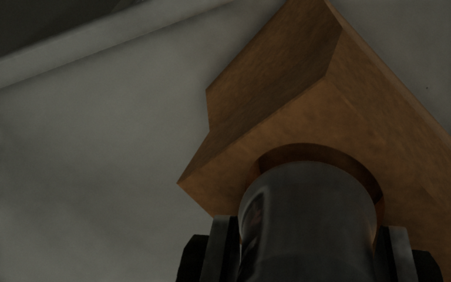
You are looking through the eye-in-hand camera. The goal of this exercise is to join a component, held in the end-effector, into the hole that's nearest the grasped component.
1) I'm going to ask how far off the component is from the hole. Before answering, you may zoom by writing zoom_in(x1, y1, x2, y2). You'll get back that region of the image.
zoom_in(171, 2, 451, 282)
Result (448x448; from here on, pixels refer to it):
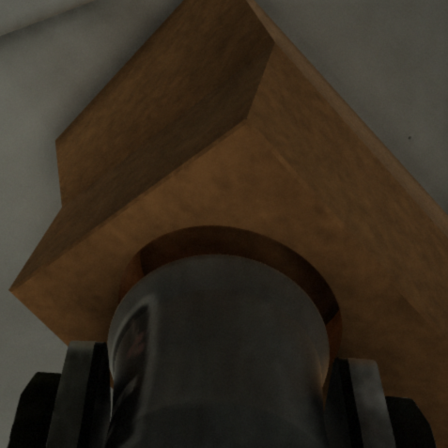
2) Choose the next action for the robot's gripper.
Swing the component's back end 9° left and 12° farther from the camera, pivoting on its leading end. Move the component 2 mm closer to the camera. Then push it straight in.
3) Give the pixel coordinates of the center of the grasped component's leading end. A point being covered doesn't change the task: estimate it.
(216, 349)
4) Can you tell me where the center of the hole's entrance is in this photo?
(225, 319)
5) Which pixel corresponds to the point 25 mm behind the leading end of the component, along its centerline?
(215, 427)
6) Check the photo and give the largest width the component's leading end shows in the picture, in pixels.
219 px
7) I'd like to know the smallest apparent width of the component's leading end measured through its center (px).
183 px
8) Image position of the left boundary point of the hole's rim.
(119, 286)
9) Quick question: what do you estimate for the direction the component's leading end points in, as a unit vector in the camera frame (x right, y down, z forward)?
[0.14, -0.41, 0.90]
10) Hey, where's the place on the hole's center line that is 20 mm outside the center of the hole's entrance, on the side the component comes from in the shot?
(205, 386)
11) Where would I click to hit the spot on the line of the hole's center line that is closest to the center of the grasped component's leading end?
(219, 341)
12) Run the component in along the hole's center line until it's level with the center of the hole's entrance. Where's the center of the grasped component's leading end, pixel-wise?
(222, 326)
